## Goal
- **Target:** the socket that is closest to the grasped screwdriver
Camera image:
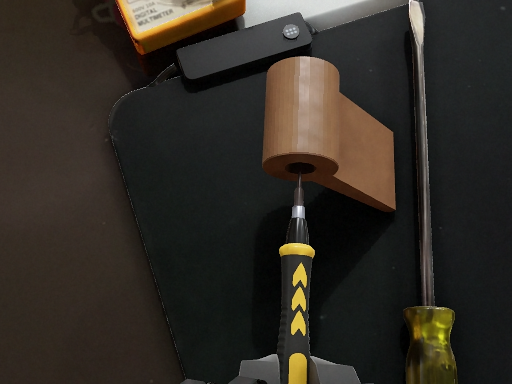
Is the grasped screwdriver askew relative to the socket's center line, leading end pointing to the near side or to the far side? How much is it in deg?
near side, 1°
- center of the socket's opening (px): [300, 168]
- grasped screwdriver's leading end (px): [299, 170]
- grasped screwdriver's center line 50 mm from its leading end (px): [295, 286]
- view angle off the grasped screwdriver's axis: 70°
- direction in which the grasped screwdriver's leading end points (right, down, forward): [0.06, -0.95, 0.31]
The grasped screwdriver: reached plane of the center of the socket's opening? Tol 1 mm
yes
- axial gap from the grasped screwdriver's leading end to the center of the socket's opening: 0 mm
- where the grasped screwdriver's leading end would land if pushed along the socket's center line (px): [299, 170]
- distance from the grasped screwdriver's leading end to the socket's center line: 2 mm
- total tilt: 1°
